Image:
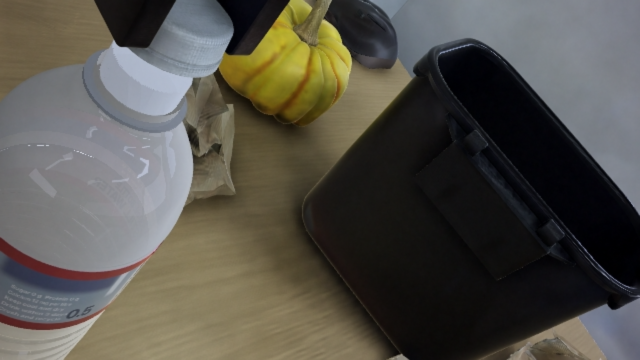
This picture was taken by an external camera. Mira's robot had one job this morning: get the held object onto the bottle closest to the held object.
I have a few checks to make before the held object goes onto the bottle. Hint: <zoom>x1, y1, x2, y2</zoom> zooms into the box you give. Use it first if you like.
<zoom>40, 0, 250, 210</zoom>
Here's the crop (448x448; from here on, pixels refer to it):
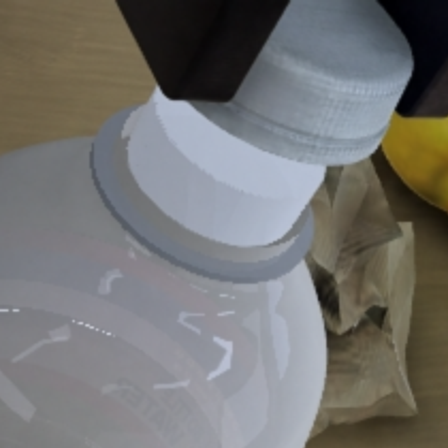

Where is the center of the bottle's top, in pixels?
(244, 129)

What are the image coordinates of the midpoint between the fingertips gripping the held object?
(286, 50)

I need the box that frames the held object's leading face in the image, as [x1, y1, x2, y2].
[154, 11, 380, 166]

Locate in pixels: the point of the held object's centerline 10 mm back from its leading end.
(305, 18)

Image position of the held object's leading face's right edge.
(378, 144)

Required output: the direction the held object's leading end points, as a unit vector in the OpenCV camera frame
[-0.52, 0.66, 0.55]

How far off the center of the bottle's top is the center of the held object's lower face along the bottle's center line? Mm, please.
7.5 mm

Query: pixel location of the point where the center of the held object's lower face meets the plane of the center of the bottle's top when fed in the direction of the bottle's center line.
(246, 130)

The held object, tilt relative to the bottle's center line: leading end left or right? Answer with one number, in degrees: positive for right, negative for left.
5

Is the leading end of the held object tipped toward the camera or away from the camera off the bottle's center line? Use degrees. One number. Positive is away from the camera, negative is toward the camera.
-5

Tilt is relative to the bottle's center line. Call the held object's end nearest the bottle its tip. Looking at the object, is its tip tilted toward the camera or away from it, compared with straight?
toward

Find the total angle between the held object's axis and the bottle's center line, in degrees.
7 degrees
